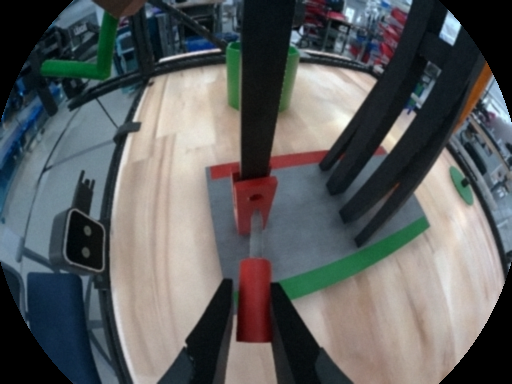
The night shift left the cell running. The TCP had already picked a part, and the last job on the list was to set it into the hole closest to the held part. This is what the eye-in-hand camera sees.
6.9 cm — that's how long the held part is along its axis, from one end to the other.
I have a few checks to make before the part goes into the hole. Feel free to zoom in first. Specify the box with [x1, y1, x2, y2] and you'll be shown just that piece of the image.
[220, 170, 320, 270]
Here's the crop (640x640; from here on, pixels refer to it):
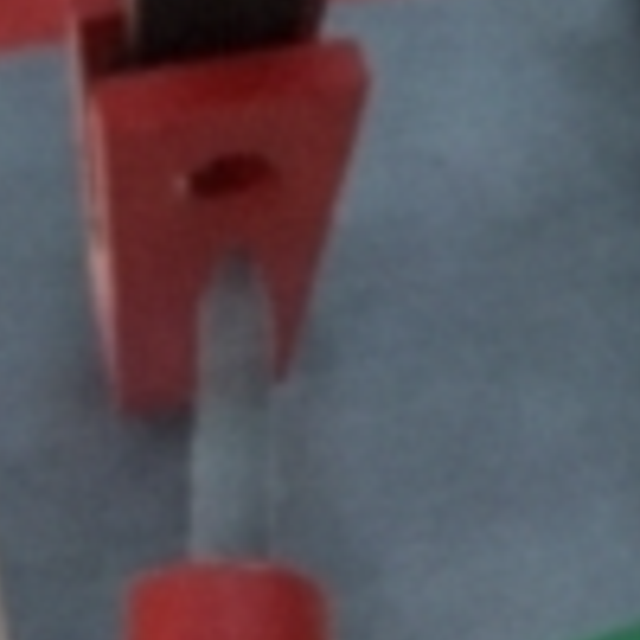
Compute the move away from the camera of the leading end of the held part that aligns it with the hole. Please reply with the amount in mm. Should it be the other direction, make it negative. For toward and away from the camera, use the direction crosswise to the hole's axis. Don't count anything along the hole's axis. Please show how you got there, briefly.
Leading end at (237, 251), hole at (231, 183)
Gap along the axis ≈ 3.9 mm
Pushed straight in, it lands at (226, 213)
Its miss has a component of 27.6 px further from the camera
Scale that way ≈ 5.2 px/mm
Offset = 27.6 / 5.2 = 5.3 mm
=> -5.3
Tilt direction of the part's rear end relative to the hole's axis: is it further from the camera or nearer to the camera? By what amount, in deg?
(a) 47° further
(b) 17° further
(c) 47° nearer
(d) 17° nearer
d
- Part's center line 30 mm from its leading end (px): (231, 563)
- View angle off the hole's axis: 62°
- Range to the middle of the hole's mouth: 10.0 cm
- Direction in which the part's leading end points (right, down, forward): [0.02, -0.70, 0.71]
